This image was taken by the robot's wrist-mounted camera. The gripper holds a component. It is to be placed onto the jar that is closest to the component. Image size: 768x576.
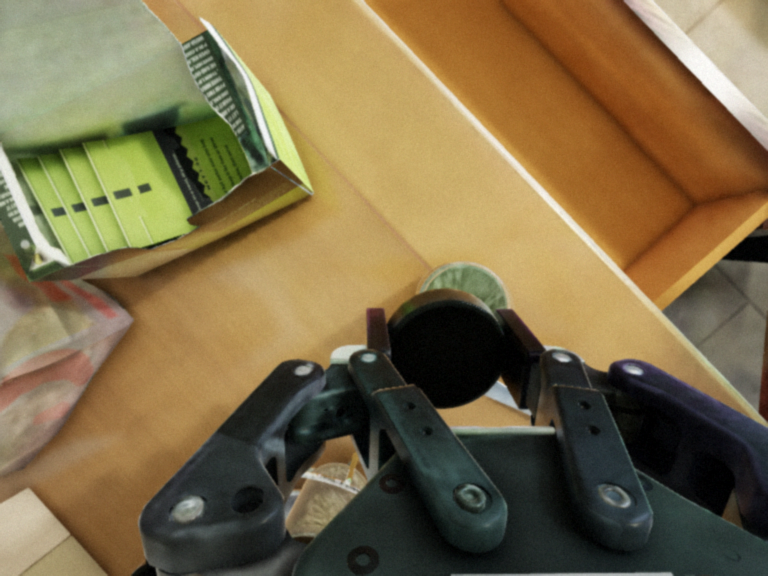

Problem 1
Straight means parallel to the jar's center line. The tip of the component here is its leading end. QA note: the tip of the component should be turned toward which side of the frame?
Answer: Right
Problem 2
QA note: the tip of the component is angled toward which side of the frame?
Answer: Left
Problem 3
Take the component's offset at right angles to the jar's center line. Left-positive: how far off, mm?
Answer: 12 mm
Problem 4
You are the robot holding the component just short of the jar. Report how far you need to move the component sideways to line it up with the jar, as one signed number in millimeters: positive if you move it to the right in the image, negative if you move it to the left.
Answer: +12 mm
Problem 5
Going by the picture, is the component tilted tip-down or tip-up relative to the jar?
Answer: tip-up
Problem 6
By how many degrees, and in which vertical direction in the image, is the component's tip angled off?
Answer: 19° up
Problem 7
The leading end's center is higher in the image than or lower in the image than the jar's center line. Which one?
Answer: Lower
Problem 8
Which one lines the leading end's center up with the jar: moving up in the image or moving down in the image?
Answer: Up
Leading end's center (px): [440, 342]
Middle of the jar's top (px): [464, 308]
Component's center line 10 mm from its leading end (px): [445, 355]
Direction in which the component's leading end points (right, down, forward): [-0.04, -0.36, 0.93]
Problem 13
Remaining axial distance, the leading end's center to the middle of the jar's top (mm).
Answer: Can't tell exactly when looking along the axis: roughly 17 to 38 mm. A look from the side would help.
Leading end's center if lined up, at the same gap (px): [473, 314]
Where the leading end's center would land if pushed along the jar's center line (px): [436, 331]
